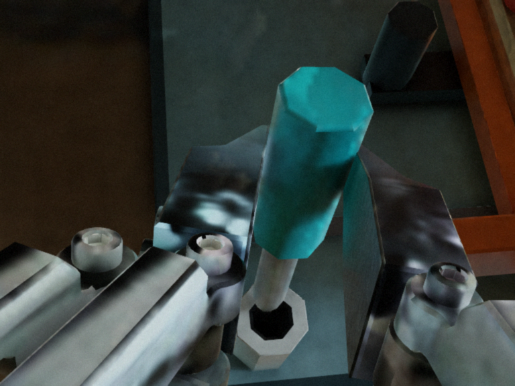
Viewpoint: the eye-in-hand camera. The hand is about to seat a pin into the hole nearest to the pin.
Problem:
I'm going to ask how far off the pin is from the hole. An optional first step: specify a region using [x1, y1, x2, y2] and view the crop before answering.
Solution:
[190, 250, 310, 370]
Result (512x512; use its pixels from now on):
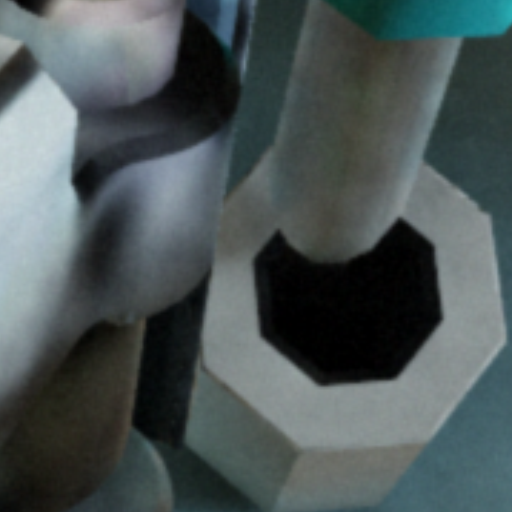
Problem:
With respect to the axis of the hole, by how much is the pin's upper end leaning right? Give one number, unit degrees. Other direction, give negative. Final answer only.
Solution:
3
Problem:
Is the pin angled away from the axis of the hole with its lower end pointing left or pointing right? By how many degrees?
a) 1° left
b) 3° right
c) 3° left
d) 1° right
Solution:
c
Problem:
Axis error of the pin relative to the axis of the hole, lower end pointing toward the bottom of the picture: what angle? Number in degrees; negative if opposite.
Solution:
13
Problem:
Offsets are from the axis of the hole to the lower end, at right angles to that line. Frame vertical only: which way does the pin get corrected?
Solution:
Toward the bottom
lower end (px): (323,230)
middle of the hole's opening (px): (347,289)
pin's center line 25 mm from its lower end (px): (376,50)
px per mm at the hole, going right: 13.9
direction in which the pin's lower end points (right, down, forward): [-0.12, 0.60, 0.79]
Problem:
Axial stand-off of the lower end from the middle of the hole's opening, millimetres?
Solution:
Hard to tell from nearly end-on: about 0 to 16 mm. A side view would help.
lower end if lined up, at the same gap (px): (352,278)
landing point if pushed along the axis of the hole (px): (319,243)
